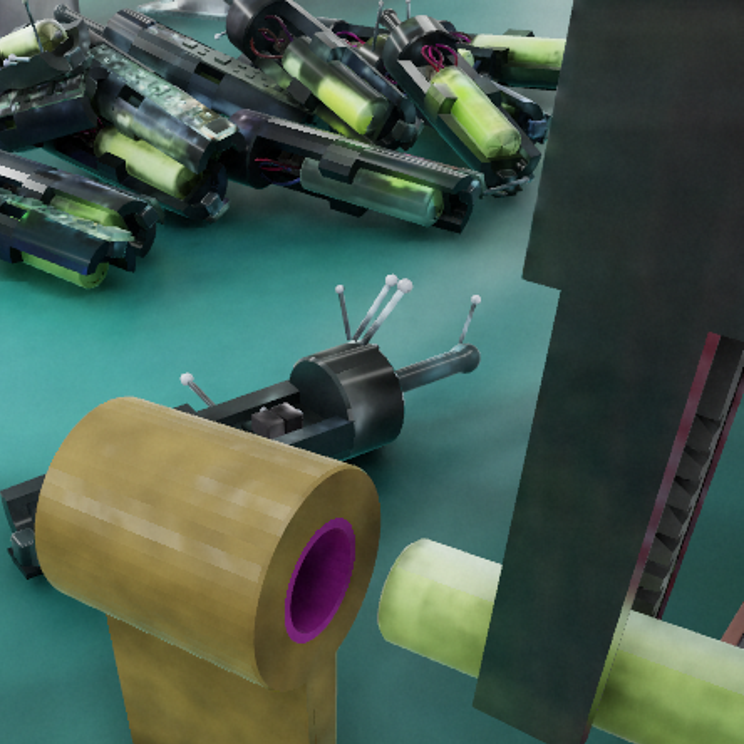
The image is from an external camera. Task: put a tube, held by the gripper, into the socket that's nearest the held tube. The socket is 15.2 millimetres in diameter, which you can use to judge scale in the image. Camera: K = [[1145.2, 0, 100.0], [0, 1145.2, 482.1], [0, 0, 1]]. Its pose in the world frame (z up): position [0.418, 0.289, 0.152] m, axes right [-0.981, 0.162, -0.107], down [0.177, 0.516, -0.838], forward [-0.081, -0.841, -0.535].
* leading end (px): x=400, y=587
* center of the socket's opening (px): x=321, y=581
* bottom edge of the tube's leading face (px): x=380, y=638
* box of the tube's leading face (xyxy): [372, 535, 426, 638]
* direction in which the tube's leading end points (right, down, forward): [-0.75, -0.29, 0.59]
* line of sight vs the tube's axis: 69°
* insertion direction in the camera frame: [-0.75, -0.29, 0.60]
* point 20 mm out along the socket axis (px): x=458, y=634
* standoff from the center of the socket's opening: 10 mm
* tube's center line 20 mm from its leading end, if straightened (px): x=548, y=643
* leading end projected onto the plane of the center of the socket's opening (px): x=333, y=562
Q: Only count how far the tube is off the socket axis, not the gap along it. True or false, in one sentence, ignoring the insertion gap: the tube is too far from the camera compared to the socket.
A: True, it is too far from the camera.
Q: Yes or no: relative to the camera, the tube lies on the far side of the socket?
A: Yes
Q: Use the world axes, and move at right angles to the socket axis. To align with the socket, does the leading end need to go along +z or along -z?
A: -z
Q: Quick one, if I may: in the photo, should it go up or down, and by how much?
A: Down, 3 mm
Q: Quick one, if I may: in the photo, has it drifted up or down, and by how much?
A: Up, 3 mm
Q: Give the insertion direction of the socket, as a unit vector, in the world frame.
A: [0.64, -0.77, 0.00]
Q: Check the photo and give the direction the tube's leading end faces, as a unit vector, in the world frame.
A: [0.64, -0.77, 0.01]
